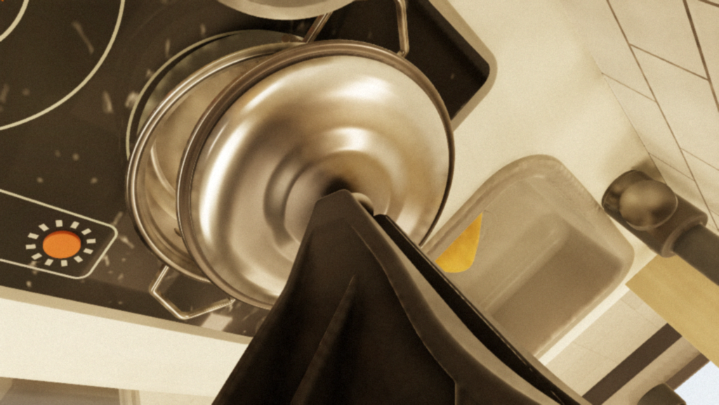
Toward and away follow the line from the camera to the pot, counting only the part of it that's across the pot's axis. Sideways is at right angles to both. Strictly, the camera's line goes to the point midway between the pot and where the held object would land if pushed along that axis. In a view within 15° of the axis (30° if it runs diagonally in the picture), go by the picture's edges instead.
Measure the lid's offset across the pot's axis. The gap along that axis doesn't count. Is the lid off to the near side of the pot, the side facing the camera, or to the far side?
near
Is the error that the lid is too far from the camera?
No
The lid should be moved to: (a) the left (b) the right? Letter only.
a
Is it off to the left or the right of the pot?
right
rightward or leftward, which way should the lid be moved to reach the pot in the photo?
leftward
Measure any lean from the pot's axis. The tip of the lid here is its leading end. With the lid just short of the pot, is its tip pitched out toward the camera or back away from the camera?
Back away from the camera
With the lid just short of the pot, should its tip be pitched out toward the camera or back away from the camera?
Out toward the camera
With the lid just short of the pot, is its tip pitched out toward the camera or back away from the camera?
Back away from the camera
